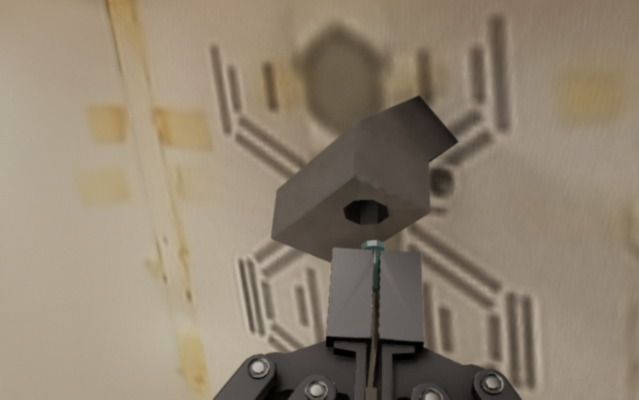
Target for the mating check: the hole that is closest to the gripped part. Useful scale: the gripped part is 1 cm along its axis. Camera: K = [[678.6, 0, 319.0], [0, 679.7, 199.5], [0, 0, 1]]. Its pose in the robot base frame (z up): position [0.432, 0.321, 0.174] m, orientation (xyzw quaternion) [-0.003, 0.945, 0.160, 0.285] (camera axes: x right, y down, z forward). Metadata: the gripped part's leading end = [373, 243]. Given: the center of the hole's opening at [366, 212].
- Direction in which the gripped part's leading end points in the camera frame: [0.00, -0.87, 0.50]
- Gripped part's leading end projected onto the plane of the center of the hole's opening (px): [373, 213]
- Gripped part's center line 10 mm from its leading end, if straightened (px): [371, 288]
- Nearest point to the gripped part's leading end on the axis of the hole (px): [365, 242]

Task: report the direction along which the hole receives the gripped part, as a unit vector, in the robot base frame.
[0.33, -0.60, -0.73]

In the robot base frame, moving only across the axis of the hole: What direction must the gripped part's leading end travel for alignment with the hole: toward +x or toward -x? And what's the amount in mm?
+x, 1.3 mm

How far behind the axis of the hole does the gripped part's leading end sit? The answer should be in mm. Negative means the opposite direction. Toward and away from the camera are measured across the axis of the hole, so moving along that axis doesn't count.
0.2

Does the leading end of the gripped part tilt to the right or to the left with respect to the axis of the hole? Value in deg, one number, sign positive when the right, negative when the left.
-4

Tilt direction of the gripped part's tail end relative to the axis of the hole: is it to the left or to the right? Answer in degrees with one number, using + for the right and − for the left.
4

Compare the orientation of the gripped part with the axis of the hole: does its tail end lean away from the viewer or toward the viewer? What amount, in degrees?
Away, 5°

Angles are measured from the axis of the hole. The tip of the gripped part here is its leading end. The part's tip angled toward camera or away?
toward

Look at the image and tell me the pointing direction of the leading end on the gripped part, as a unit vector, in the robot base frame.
[0.35, -0.67, -0.65]
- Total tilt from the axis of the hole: 6°
